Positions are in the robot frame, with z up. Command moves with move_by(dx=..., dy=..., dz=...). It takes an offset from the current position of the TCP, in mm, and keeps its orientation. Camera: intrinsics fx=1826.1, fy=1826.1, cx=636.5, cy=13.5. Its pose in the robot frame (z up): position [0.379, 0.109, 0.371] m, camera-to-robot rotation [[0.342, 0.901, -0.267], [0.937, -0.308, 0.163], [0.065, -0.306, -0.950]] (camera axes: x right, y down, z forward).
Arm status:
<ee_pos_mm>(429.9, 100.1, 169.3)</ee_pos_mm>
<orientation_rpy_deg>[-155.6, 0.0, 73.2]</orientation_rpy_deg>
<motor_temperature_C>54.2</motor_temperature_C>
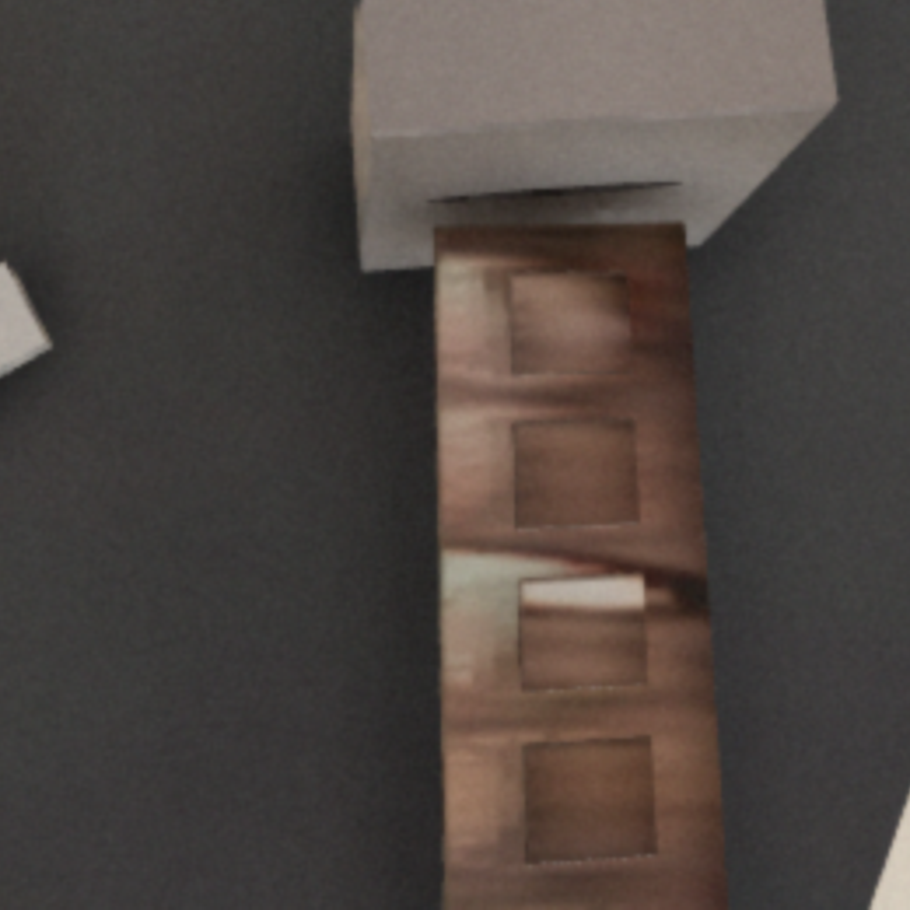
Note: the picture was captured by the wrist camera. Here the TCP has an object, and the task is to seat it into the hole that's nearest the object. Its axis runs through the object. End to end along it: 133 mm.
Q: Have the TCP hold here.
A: move_by(dx=0.0, dy=0.0, dz=0.0)
